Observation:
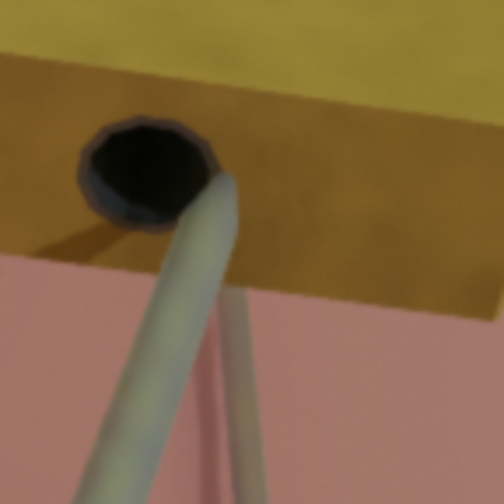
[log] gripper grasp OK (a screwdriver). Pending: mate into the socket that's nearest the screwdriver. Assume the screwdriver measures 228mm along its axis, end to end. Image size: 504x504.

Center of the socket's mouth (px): (148, 176)
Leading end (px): (224, 182)
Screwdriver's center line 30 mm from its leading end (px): (148, 391)
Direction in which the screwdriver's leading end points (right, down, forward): [0.17, -0.57, 0.81]
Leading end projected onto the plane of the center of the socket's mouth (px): (225, 162)
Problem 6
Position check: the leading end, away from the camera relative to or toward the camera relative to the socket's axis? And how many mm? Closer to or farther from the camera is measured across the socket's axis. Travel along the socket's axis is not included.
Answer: Toward, 2 mm
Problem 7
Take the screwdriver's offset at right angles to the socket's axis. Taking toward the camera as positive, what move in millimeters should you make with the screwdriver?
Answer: -2 mm
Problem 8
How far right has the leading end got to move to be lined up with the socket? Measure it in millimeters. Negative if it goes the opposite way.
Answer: -6
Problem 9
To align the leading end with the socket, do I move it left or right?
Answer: Left
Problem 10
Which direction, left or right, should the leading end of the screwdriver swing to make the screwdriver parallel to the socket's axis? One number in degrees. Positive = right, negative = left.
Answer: -8.5
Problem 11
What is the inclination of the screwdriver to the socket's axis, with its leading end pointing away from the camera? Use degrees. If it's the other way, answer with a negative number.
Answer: 10.9
